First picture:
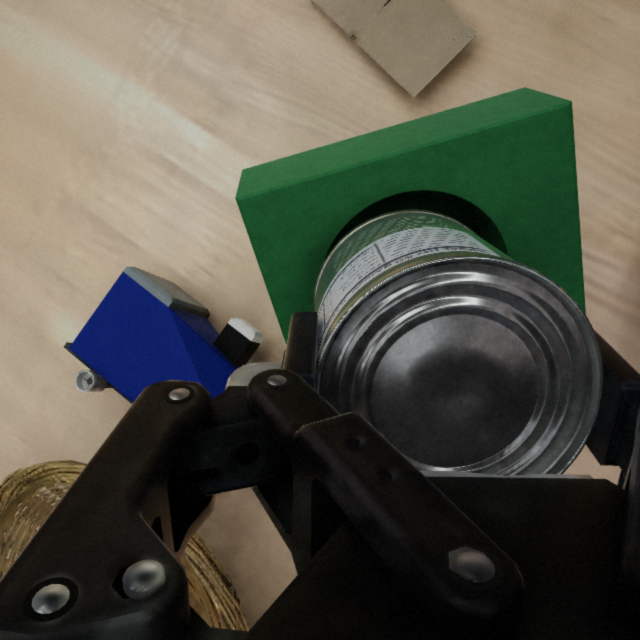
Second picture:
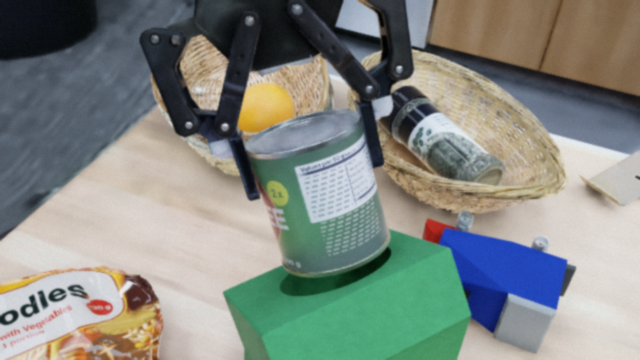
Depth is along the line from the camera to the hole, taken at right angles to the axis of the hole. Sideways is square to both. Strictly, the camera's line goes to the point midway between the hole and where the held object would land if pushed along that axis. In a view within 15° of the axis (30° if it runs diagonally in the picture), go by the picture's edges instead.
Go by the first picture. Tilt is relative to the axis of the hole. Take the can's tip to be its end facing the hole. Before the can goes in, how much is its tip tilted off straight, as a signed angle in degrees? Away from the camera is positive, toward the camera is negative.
+9°

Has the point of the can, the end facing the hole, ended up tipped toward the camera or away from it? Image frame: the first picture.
Away from it

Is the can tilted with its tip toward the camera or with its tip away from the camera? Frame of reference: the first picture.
It's tilted 9° with its tip away from the camera.

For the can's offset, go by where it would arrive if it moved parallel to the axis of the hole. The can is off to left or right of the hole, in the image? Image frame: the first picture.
Left
